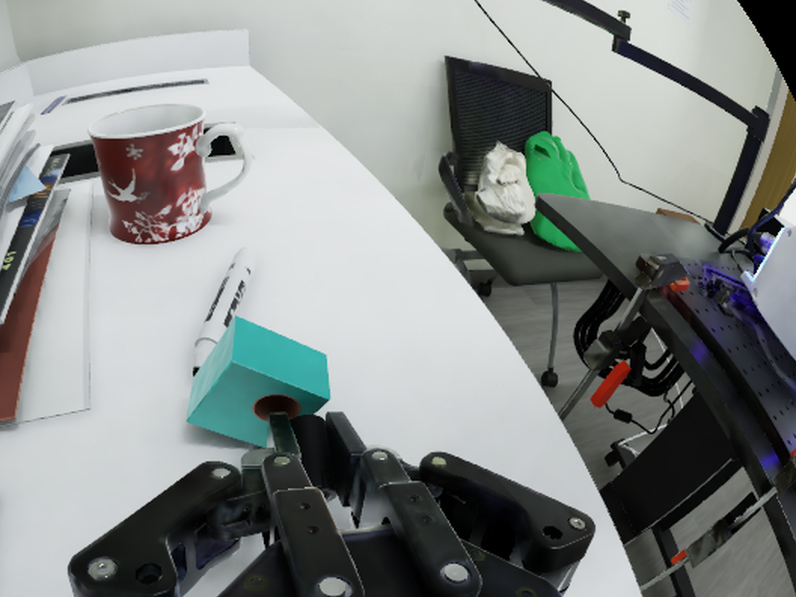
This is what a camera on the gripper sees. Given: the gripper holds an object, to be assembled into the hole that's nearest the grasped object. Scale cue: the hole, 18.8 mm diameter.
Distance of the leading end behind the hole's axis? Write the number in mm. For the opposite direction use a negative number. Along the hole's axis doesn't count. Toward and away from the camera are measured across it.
3
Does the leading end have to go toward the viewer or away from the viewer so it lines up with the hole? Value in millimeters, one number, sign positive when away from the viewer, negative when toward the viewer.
-3
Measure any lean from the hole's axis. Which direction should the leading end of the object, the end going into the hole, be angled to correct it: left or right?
right
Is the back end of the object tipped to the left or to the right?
right
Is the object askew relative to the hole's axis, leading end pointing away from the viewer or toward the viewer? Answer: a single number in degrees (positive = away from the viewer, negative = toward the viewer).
-5
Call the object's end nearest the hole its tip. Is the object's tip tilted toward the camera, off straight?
Yes.
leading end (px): (305, 424)
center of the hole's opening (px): (276, 409)
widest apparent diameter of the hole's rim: 45 px
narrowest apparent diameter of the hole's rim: 27 px
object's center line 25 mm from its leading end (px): (312, 480)
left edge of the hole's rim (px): (254, 409)
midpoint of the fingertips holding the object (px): (304, 434)
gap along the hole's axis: 6 mm
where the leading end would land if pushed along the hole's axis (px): (304, 412)
